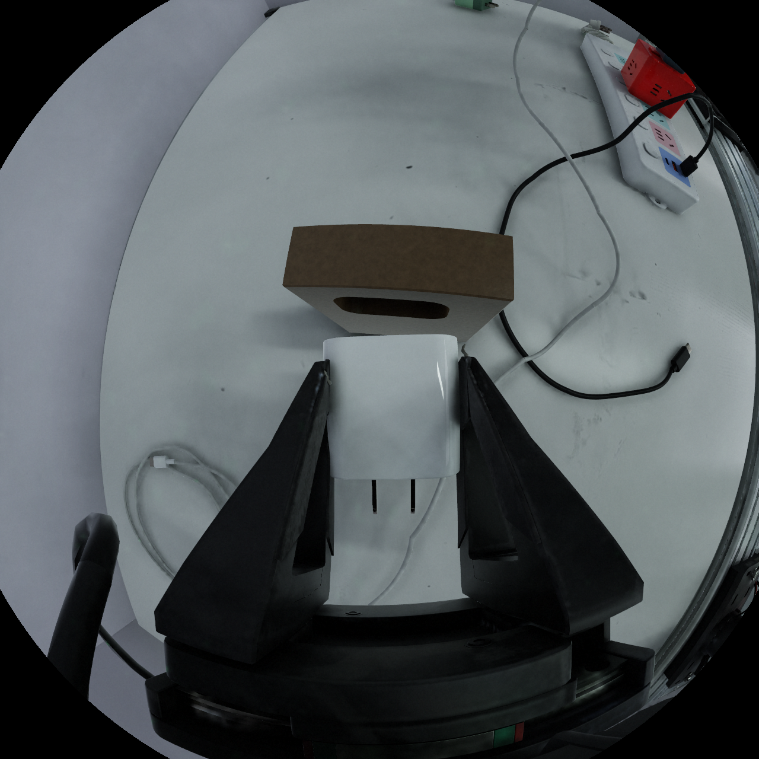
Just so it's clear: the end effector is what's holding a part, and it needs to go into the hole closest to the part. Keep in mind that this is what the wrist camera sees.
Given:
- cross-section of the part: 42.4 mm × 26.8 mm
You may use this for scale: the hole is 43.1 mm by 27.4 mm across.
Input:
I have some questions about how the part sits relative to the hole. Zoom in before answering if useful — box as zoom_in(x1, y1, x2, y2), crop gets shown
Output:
zoom_in(230, 220, 590, 580)
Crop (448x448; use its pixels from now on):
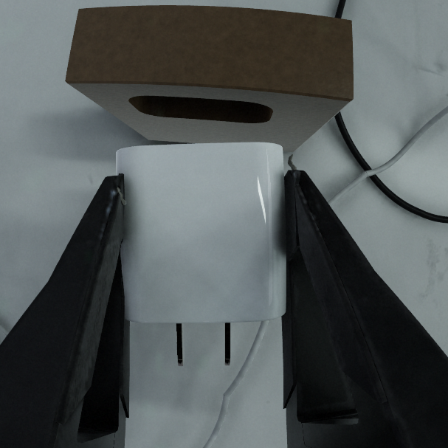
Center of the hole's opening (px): (201, 110)
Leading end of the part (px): (199, 152)
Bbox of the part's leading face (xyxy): [116, 141, 281, 161]
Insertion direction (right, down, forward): [0.10, -1.00, 0.00]
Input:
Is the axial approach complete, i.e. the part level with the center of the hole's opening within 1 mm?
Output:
No
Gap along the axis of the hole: 14.9 mm
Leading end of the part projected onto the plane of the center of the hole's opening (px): (204, 98)
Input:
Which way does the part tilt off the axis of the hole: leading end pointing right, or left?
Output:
Left
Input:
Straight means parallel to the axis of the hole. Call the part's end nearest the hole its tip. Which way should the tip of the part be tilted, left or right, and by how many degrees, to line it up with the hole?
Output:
Right, 6.9 degrees
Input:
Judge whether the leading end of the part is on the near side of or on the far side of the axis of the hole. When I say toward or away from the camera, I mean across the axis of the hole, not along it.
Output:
Near side
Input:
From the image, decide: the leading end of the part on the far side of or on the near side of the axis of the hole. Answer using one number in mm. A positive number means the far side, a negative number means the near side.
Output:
-13.6
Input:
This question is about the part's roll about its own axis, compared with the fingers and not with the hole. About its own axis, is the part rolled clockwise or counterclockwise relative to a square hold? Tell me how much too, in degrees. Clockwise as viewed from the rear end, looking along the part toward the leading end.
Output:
Counterclockwise, 3.6°
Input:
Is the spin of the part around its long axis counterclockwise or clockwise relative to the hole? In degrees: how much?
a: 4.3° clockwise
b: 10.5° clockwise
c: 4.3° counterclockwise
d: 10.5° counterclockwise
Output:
a
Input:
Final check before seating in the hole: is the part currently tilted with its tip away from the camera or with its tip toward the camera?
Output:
It is tilted with its tip 2.6° away from the camera.
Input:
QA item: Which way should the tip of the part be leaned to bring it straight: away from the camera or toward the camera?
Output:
The tip should be leaned 2.6° toward the camera.
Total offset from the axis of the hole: 13.6 mm
